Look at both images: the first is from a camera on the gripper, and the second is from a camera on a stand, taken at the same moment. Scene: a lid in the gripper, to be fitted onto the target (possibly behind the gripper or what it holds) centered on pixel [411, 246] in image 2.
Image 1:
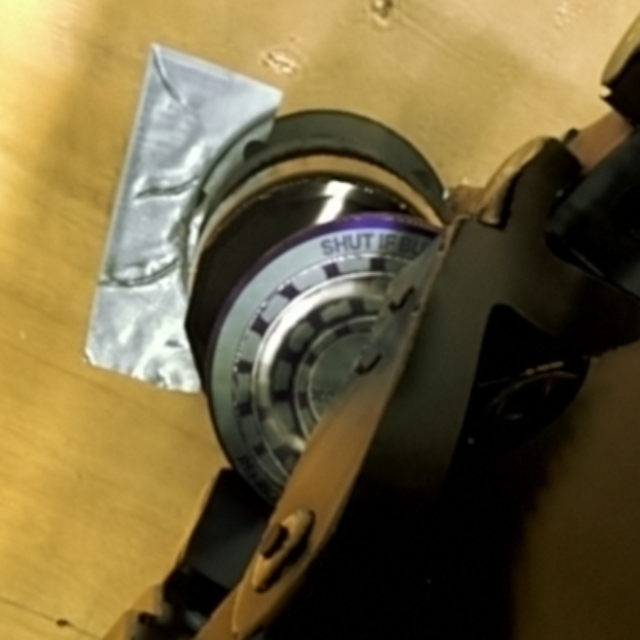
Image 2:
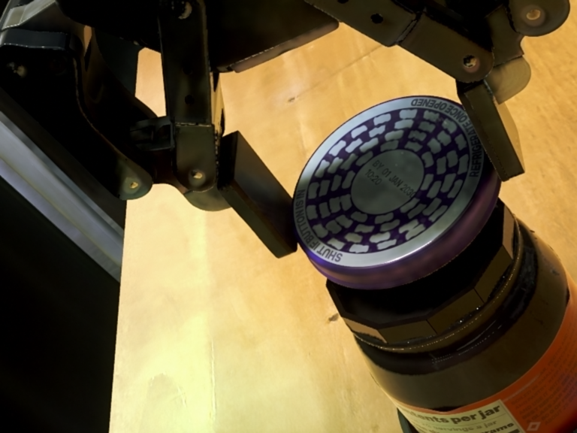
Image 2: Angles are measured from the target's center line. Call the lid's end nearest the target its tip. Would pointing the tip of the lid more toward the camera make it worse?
No

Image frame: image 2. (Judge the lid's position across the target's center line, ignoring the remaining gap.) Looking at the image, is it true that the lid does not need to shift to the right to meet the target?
Yes

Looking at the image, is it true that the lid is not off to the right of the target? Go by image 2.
No

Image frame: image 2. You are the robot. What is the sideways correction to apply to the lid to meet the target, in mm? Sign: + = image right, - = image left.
-5.4 mm

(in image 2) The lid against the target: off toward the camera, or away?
away

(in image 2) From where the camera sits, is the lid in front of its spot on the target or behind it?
behind

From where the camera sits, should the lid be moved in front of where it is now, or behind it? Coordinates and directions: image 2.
in front
